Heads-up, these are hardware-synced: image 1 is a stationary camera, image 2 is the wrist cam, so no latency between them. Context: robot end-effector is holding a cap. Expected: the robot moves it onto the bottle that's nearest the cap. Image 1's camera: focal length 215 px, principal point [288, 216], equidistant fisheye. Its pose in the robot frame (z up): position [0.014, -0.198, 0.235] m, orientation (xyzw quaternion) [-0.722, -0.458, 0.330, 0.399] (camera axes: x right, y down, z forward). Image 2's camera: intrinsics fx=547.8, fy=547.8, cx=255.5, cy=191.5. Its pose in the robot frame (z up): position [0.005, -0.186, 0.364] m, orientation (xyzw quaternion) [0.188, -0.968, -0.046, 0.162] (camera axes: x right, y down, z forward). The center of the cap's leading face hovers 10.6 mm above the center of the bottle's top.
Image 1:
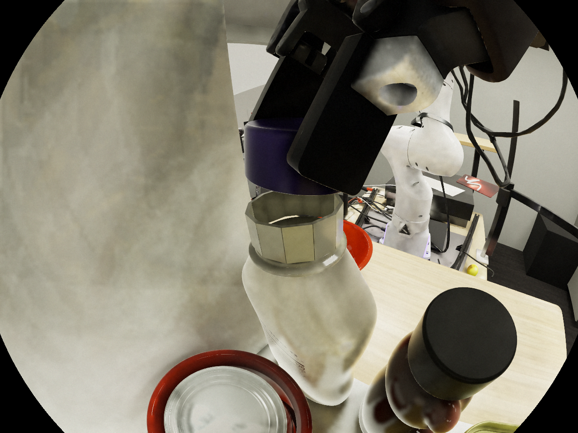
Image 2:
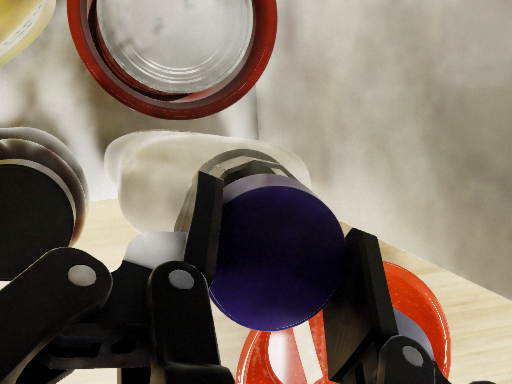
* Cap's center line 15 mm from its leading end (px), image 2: [273, 258]
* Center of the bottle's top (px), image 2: [256, 217]
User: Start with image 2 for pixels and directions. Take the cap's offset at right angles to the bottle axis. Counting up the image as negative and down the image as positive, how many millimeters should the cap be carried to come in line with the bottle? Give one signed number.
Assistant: -5 mm
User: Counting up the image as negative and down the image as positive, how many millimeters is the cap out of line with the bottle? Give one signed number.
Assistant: +5 mm
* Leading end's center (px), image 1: [302, 171]
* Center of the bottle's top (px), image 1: [293, 202]
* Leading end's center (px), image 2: [264, 242]
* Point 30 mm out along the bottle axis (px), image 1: [283, 119]
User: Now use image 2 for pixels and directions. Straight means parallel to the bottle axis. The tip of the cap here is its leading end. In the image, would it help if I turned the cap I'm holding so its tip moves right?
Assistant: No
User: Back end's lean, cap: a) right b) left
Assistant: b
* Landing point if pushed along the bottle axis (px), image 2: [253, 234]
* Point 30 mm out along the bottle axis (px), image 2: [290, 240]
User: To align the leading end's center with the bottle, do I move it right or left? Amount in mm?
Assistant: Right, 1 mm
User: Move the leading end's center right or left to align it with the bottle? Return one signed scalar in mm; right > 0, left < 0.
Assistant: 1
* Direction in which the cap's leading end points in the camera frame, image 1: [-0.02, 0.85, 0.53]
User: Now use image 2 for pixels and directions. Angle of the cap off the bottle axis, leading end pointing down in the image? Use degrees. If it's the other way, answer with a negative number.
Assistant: -2
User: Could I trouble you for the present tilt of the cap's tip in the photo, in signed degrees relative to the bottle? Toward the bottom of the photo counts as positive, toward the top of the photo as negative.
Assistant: -2°
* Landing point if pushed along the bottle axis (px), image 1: [305, 197]
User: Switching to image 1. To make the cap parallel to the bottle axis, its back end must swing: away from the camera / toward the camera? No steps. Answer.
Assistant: Away
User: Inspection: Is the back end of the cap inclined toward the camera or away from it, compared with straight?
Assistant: The back end is inclined 4° toward the camera.
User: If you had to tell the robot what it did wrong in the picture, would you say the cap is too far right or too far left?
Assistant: I'd say it's too far right.
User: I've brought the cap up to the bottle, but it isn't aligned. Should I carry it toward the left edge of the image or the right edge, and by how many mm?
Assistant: The left edge, 4 mm
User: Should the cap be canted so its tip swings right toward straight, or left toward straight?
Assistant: Right
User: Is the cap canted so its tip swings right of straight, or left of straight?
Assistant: Left
